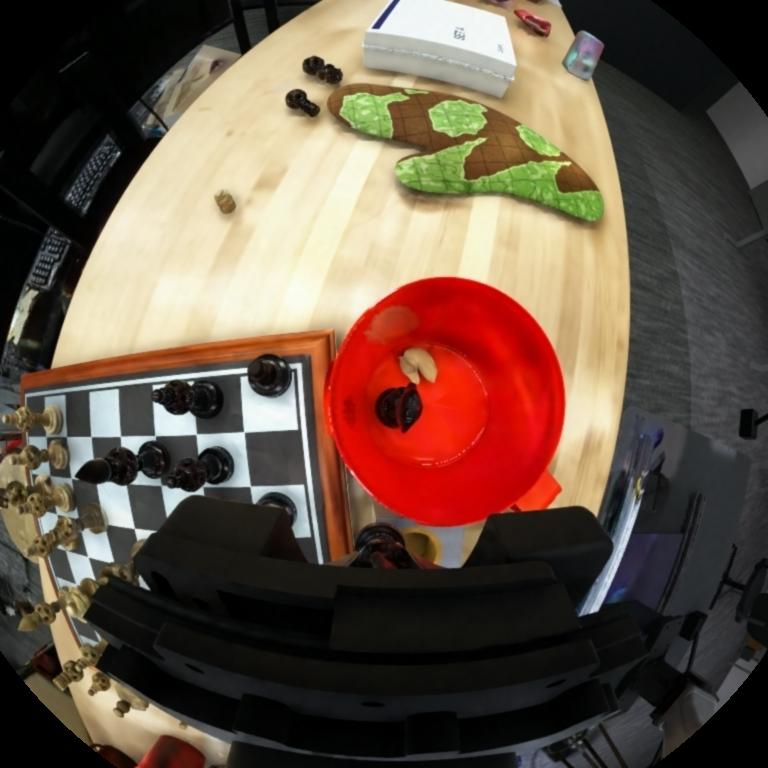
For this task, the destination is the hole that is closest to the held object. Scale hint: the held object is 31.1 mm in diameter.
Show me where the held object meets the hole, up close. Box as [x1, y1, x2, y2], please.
[240, 410, 460, 630]
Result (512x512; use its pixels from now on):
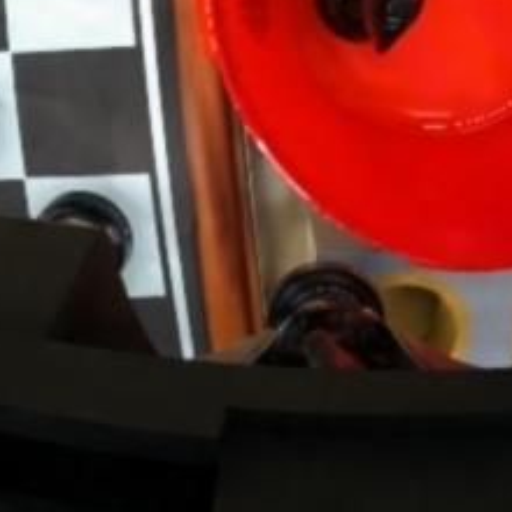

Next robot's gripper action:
Swing the held object's rear end 12 degrees farther from the camera, pivoting on its leading end. Shift the held object 17.9 mm right and 16.3 mm farther from the camera. Then guide it straight in.

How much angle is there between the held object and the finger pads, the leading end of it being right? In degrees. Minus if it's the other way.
-3

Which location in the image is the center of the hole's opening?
(401, 336)

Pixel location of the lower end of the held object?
(325, 317)

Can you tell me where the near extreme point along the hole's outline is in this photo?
(386, 287)

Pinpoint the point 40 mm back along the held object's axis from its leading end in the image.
(332, 354)

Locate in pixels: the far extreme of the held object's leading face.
(342, 370)

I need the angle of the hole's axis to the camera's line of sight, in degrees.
27 degrees

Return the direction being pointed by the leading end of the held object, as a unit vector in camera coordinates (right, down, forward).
[-0.05, 0.30, 0.95]

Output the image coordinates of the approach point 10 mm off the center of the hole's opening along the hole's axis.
(407, 351)

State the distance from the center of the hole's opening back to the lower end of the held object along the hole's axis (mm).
8.9 mm

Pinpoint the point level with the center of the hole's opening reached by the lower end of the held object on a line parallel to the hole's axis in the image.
(323, 305)

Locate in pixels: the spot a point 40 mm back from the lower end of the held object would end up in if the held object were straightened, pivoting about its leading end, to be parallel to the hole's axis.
(339, 388)

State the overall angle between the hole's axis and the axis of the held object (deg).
12 degrees
